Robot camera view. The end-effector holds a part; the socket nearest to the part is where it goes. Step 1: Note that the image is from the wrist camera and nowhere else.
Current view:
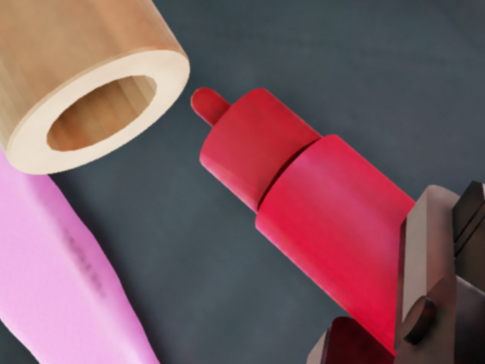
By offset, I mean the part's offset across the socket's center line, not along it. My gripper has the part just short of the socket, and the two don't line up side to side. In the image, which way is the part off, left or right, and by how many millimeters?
Right, 14 mm
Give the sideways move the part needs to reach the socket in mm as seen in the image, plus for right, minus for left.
-14 mm
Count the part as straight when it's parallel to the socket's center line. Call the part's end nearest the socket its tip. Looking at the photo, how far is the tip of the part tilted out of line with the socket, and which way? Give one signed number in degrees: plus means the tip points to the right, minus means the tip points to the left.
-15°
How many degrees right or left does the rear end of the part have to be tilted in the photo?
15° left.
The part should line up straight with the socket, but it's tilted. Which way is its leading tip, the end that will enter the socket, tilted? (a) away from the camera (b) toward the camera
a
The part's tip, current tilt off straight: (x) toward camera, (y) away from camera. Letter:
y
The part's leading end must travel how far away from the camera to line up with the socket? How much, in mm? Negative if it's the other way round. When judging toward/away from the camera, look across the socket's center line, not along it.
-11
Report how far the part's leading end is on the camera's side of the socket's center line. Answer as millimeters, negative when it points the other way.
-11
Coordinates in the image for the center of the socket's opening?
(102, 113)
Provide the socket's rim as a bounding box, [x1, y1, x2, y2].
[46, 75, 156, 151]
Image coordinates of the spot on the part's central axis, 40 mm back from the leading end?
(385, 261)
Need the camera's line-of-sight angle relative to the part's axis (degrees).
67°
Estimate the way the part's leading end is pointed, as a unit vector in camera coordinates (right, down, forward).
[-0.72, -0.57, 0.39]
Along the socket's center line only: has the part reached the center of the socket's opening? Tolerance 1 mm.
yes
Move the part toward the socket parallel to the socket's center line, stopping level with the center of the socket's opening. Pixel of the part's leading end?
(193, 89)
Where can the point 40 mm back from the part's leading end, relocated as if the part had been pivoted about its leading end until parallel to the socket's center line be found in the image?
(332, 309)
